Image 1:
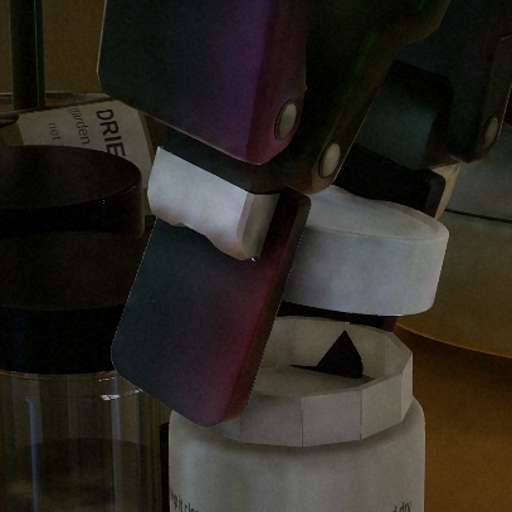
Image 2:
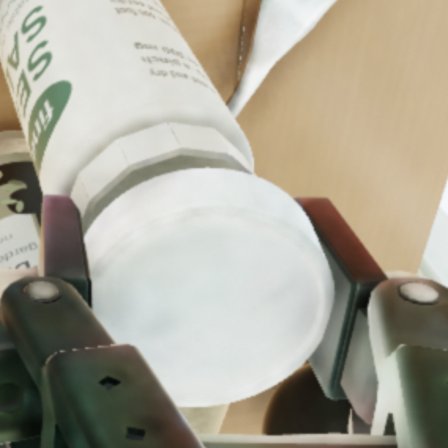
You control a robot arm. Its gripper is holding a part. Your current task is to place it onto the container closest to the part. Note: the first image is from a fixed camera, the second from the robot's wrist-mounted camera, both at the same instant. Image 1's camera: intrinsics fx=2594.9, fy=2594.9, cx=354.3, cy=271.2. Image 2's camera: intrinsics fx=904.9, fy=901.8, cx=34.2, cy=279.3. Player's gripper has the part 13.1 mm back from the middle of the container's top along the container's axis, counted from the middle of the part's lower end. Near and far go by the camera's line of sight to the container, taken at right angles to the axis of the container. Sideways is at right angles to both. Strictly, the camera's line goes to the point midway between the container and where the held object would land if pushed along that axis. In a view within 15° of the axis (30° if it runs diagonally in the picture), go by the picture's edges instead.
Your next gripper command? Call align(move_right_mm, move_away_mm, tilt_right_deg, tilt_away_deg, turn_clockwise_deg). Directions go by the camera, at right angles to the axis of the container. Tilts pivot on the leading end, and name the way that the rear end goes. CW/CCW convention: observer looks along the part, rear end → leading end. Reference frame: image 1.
align(-0.7, 0.5, -12, -7, 0)
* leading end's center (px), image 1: (300, 276)
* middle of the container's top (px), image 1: (296, 355)
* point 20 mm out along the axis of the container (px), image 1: (296, 233)
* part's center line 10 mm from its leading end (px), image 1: (314, 213)
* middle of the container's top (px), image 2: (170, 229)
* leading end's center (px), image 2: (195, 273)
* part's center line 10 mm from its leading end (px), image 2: (203, 308)
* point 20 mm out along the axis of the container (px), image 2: (207, 303)
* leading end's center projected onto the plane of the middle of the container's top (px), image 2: (171, 225)
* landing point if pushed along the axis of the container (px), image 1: (301, 356)
